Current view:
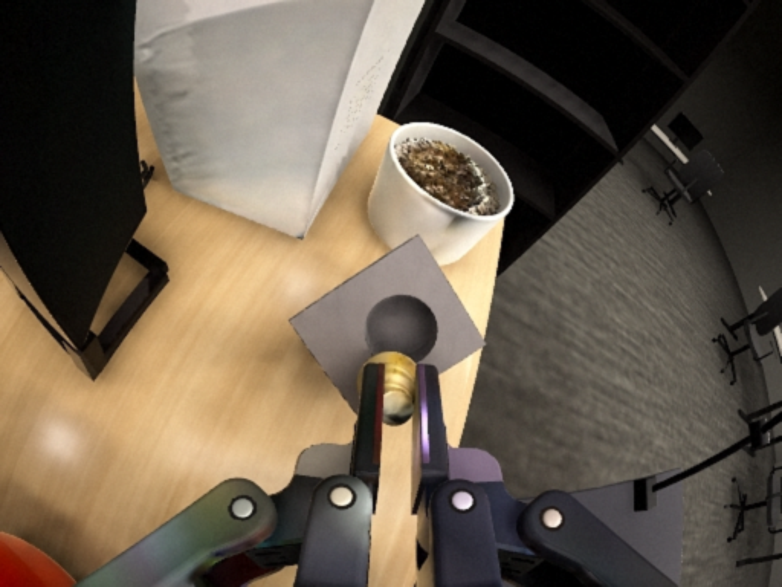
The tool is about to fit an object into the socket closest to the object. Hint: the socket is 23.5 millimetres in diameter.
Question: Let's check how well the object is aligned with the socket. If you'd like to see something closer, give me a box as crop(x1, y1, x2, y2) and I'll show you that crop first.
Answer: crop(220, 220, 520, 520)
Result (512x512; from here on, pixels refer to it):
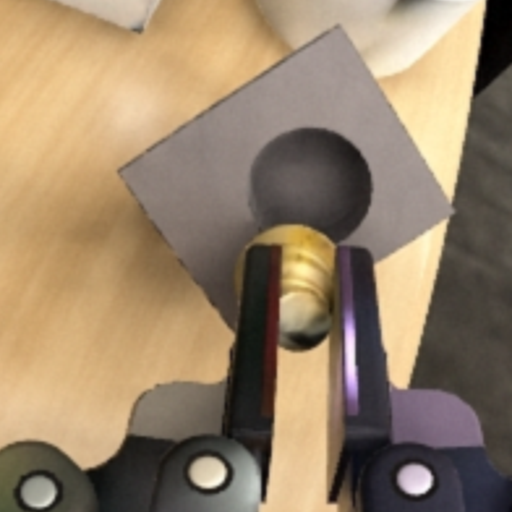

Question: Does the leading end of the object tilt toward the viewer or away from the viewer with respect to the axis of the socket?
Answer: away

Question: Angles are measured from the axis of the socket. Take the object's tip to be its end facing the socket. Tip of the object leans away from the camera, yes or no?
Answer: Yes

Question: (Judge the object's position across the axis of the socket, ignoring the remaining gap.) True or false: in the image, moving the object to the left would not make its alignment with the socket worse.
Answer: False

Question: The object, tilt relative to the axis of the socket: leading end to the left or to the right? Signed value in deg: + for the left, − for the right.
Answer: 2

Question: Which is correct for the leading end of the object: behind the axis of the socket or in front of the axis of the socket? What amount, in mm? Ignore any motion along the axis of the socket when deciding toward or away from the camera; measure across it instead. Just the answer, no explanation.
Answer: behind, 16.2 mm

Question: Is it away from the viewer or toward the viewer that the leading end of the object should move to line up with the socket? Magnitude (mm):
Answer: toward, 16.2 mm

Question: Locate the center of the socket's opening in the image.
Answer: (309, 190)

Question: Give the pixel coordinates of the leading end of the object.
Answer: (290, 278)

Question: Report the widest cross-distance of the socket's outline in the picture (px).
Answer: 126 px

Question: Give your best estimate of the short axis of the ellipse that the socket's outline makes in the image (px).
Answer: 121 px

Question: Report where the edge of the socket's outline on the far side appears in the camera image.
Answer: (315, 250)

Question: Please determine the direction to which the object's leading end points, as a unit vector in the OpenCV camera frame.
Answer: [-0.04, -0.02, 1.00]

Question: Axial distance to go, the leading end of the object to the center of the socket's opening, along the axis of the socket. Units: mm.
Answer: Unclear when looking along the axis: about 0 to 6 mm. A side view would settle it.

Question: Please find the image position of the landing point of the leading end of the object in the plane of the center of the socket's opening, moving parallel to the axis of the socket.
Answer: (289, 273)

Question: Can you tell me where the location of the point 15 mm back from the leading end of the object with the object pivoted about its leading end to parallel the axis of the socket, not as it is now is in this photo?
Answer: (291, 311)

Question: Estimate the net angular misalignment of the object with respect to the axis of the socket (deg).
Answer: 6°
